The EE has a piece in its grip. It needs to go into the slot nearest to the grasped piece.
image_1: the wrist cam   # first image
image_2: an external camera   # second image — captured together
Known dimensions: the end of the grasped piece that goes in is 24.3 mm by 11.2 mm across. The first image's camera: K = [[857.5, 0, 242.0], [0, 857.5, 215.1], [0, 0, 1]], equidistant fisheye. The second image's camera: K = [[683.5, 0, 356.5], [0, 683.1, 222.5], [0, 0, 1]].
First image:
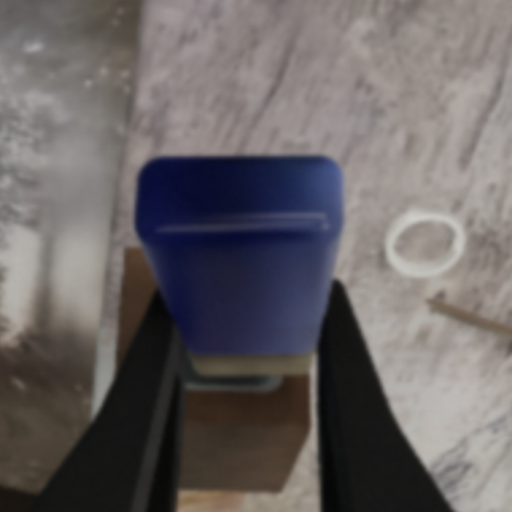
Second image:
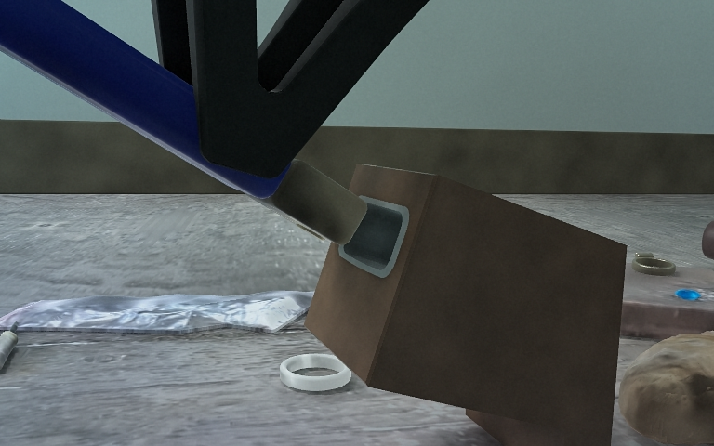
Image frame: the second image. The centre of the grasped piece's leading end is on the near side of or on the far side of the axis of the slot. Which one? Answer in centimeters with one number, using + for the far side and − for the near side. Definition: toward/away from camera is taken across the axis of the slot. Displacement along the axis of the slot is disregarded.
0.85
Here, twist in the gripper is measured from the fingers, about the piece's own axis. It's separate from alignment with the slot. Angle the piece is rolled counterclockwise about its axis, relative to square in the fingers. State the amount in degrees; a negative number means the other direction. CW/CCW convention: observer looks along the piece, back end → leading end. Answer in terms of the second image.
1
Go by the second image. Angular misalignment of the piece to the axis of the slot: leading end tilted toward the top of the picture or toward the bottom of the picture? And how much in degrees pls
Down, 12°
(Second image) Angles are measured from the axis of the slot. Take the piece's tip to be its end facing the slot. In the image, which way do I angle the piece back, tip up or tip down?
Tip up
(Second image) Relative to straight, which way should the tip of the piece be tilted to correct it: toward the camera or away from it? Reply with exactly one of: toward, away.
toward
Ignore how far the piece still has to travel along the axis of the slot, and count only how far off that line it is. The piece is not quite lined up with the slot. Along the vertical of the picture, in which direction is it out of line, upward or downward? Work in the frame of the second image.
Upward
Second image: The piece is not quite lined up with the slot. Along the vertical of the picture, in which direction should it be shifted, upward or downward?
Downward
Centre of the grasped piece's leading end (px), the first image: [253, 350]
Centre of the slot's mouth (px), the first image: [209, 357]
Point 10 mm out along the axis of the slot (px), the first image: [212, 335]
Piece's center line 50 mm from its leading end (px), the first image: [251, 271]
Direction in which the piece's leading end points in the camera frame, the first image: [0.02, 0.38, 0.93]
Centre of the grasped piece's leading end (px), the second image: [336, 220]
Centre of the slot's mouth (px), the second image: [370, 234]
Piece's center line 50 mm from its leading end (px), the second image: [126, 90]
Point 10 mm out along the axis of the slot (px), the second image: [327, 220]
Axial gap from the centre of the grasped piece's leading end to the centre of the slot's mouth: 0.49 cm
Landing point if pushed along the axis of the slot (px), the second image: [356, 226]
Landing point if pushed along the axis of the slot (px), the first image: [251, 360]
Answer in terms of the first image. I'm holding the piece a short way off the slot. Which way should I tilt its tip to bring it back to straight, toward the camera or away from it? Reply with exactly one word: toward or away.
toward
